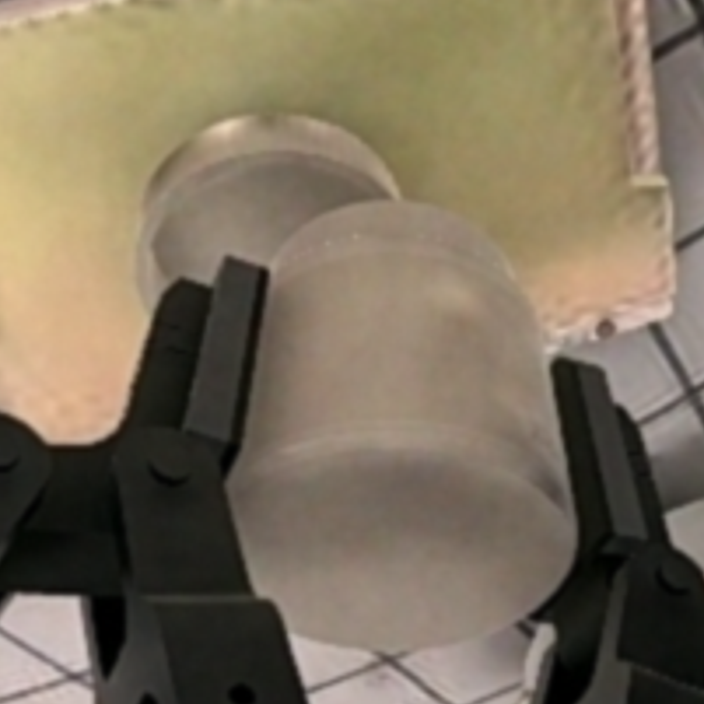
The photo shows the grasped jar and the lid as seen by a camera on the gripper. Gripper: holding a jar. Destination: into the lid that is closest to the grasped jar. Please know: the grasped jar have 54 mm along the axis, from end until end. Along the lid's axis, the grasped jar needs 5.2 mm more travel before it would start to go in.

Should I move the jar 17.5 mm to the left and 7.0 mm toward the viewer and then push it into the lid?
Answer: Not yet. Swing the jar's back end 10 degrees to the right, pivoting on its leading end. Then make that move, and slide it straight in.
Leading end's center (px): (390, 302)
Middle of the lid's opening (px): (276, 271)
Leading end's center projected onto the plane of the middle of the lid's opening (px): (385, 283)
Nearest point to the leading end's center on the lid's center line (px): (278, 291)
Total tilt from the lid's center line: 10 degrees
